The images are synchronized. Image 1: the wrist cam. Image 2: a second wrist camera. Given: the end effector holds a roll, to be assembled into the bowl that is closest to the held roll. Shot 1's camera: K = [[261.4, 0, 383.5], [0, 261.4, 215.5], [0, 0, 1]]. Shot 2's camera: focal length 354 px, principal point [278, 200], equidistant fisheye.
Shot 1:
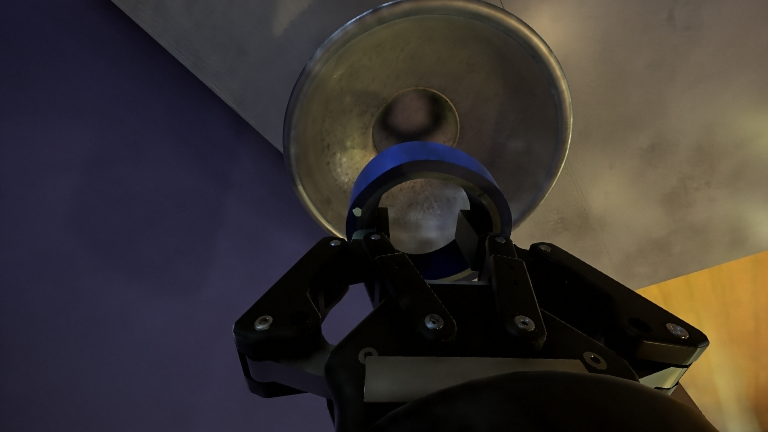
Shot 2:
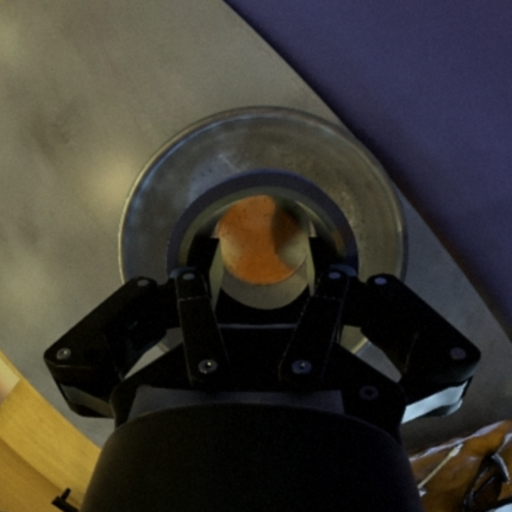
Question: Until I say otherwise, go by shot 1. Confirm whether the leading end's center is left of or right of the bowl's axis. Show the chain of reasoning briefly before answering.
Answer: Leading end at [422, 213], bowl at [420, 173]
Gap along the axis ≈ 33.6 mm
Pushed straight in, it lands at [418, 185]
Its miss has a component of 3.0 px left
Scale that way ≈ 1.36 px/mm
Offset = 3.0 / 1.36 = 2.2 mm
Final answer: left
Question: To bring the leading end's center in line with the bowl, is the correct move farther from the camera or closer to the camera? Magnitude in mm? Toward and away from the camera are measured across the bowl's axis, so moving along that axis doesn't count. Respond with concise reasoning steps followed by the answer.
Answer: Shot 1: leading end at [422, 213], bowl at [420, 173]
Shot 2: leading end at [264, 258], bowl at [264, 261]
Let g be the gap along the axis, d the offset away from shot 1's camera, and s the offset to the right in shot 1
s ≈ -2.2 mm
In shot 1 it looks 25.6 mm out along the axis: 0.51 g + 0.86 d + 0.01 s = 25.6
In shot 2 it looks -1.8 mm out along the axis: 0.24 g - 0.95 d + 0.21 s = -1.8
Solving: g = 33.6 mm, d = 9.9 mm
Final answer: 9.9 mm closer
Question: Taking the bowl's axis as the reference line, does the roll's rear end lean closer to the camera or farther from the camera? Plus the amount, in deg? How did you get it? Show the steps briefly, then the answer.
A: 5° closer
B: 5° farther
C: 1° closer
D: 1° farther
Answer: If it were straight, the roll would be seen about 39° from end-on
It's seen about 34° from end-on
Its rear end leans 39 - 34 = 5° closer to the camera, so its leading end points farther from the camera
Final answer: A
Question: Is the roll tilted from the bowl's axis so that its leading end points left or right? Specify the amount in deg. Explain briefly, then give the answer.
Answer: Leading end at [422, 213]
20 mm back along its center line: [424, 231]
If it were straight, that would be at [424, 233]
The difference has a component of 0.2 px left
At about 1.69 px/mm, that's 0.2 / 1.69 = 0.1 mm
Its rear end leans asin(0.1 / 20) = 0° that way
Final answer: 0°
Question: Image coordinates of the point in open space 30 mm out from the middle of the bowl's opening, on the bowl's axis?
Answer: [423, 197]
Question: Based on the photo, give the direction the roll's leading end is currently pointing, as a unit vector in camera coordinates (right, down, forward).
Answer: [0.06, -0.56, 0.83]
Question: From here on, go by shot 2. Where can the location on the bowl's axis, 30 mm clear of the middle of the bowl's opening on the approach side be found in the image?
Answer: [264, 274]
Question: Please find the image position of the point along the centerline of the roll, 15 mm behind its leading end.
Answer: [265, 267]
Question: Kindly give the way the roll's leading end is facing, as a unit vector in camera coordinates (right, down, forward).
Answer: [-0.08, -0.16, 0.98]
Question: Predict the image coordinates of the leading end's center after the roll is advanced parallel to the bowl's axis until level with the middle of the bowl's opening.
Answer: [263, 245]
